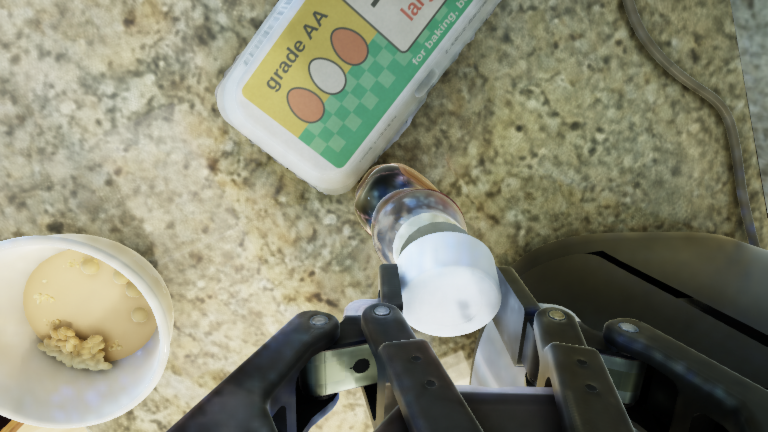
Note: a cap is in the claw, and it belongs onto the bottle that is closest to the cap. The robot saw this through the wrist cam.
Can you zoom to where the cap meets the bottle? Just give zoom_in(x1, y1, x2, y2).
zoom_in(370, 210, 530, 370)
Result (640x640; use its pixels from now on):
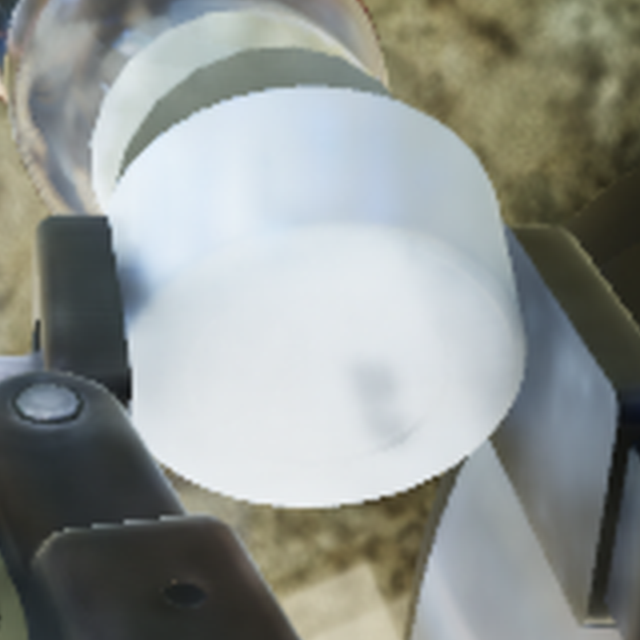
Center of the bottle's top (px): (270, 201)
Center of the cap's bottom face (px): (298, 241)
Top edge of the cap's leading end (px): (314, 84)
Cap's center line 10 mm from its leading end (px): (308, 310)
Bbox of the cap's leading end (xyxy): [101, 84, 498, 378]
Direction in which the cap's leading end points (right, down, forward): [0.02, -0.57, 0.82]
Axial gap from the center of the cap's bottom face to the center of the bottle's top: 10.7 mm
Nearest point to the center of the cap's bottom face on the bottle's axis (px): (295, 237)
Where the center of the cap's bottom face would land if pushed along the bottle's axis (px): (272, 205)
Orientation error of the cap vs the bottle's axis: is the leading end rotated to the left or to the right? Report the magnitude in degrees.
8° right
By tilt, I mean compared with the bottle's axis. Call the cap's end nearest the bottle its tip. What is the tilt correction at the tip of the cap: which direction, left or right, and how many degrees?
Left, 8°
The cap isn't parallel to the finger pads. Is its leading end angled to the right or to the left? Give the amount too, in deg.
1° right
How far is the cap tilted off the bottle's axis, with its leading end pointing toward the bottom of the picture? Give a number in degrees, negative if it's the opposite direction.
-20
